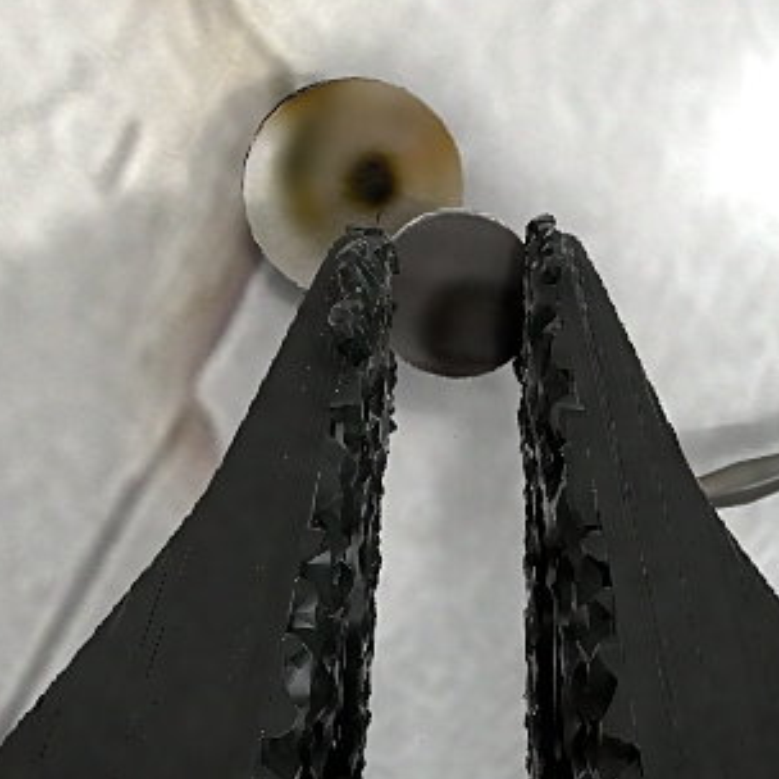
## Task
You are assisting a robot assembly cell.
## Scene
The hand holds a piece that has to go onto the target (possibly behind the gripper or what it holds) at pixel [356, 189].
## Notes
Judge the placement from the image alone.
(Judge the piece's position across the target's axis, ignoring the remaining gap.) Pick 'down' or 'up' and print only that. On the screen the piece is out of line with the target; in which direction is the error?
down
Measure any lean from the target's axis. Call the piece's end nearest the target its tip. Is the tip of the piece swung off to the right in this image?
Yes.
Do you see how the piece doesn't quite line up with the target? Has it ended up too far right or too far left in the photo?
It's ended up too far right.
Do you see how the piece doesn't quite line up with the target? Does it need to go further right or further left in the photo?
It needs to go further left.
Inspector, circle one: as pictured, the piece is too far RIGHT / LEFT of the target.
Right
